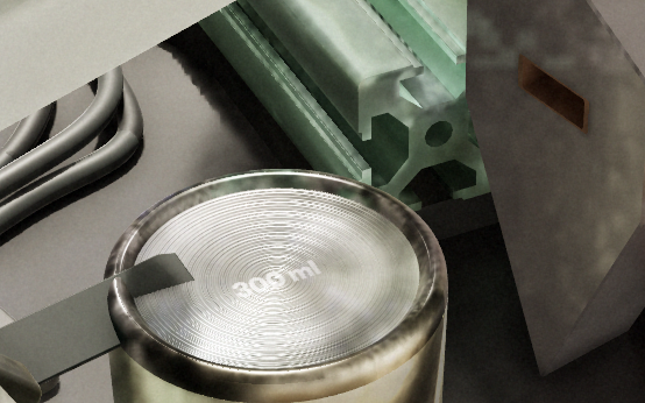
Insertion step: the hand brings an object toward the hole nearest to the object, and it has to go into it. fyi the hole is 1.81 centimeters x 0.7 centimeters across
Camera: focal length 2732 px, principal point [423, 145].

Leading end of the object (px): [190, 274]
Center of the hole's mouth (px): [552, 93]
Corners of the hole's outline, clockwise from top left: [523, 57], [584, 100], [583, 130], [522, 87]
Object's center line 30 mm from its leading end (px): [48, 346]
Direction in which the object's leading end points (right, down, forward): [0.78, -0.39, 0.49]
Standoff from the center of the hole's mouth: 83.6 mm
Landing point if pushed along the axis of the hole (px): [544, 106]
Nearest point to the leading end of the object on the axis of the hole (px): [196, 262]
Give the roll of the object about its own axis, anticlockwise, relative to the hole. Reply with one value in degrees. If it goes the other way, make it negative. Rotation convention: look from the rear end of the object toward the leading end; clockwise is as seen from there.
-23
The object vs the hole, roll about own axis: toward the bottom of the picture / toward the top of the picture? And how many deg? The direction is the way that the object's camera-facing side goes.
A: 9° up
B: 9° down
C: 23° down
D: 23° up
C
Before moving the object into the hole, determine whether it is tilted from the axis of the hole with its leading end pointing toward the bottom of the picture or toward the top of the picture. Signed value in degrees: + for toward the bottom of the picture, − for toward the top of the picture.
-1
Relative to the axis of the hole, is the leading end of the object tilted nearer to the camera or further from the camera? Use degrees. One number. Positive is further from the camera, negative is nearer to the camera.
-1
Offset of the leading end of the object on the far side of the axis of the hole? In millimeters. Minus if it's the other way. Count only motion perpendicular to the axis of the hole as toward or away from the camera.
4.7
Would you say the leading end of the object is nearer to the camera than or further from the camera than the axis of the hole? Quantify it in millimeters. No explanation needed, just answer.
Further, 4.7 mm
